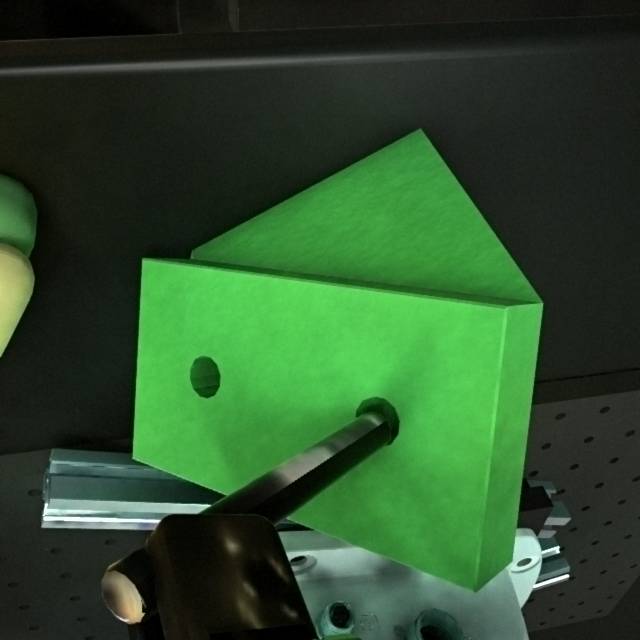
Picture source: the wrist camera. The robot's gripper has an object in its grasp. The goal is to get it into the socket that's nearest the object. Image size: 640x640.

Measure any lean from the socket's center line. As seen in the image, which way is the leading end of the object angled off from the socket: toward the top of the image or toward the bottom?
top
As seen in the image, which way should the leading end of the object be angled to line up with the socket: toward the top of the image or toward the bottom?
bottom
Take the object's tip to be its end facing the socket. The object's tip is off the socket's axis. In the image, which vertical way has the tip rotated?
Up
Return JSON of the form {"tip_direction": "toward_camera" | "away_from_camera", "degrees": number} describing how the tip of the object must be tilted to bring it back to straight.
{"tip_direction": "toward_camera", "degrees": 3.6}
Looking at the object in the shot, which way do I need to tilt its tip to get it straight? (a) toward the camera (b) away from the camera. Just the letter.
a
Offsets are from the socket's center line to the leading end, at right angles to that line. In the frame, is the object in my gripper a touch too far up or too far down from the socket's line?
down
